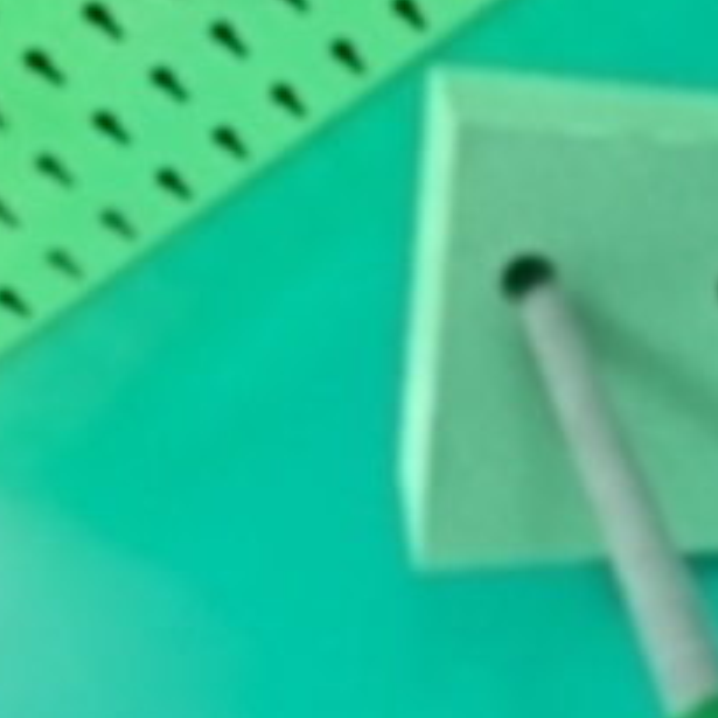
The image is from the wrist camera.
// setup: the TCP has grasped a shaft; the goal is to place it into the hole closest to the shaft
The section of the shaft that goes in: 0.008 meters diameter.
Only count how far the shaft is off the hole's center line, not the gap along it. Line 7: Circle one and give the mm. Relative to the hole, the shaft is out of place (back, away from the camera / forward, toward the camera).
Back, away from the camera, 1.8 mm
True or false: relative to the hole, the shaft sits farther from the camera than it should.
True
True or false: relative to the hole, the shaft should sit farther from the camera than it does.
False
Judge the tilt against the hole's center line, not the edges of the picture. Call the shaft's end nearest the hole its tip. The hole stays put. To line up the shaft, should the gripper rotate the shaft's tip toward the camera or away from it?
Rotate the tip 6° away from the camera.
